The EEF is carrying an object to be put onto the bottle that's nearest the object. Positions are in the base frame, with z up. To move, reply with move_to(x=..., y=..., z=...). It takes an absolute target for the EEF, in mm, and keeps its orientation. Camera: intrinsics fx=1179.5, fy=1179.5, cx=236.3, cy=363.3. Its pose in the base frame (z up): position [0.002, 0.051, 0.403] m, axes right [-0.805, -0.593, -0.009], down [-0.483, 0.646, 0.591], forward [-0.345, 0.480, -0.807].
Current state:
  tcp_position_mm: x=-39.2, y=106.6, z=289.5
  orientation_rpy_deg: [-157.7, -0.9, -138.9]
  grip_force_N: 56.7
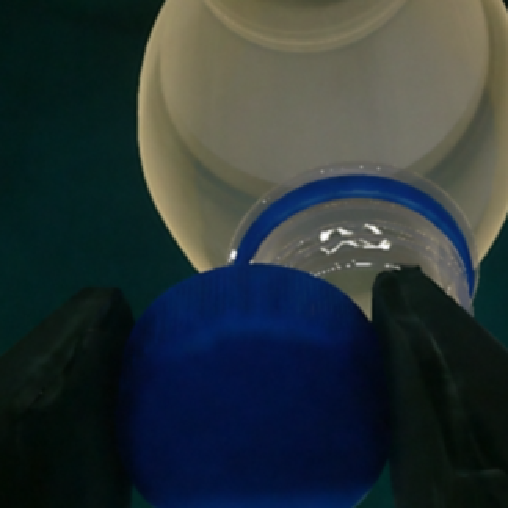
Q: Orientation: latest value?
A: [-157.7, -0.9, -138.9]
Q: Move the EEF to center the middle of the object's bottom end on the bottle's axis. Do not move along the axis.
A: move_to(x=-48.6, y=98.0, z=289.5)
